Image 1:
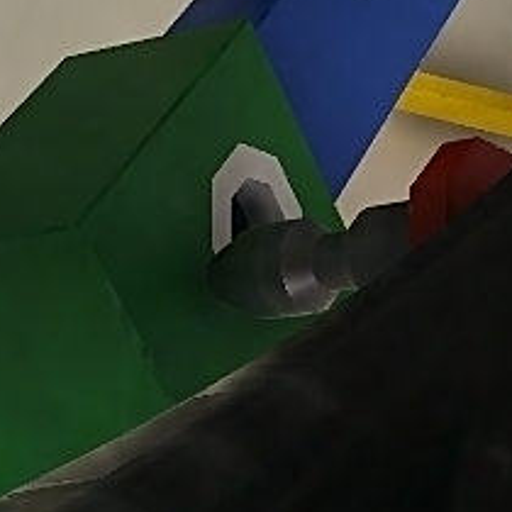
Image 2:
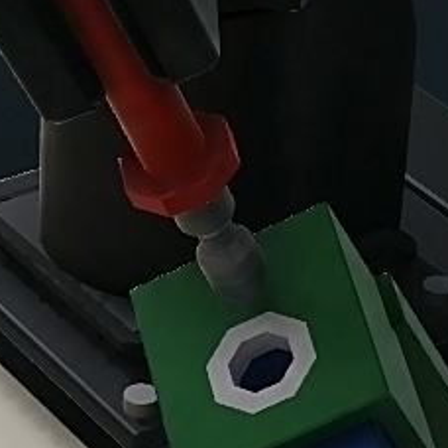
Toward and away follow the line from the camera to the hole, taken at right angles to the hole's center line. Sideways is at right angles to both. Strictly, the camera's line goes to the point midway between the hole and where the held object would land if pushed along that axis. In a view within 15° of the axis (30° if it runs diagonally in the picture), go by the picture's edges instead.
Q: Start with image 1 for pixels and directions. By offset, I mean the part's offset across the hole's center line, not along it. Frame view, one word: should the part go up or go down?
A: up
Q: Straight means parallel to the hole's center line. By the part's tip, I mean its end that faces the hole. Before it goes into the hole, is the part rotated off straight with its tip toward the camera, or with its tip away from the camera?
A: It's rotated with its tip away from the camera.
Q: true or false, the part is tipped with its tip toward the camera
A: false
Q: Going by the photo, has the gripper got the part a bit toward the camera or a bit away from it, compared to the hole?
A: A bit toward the camera, 7.0 mm.
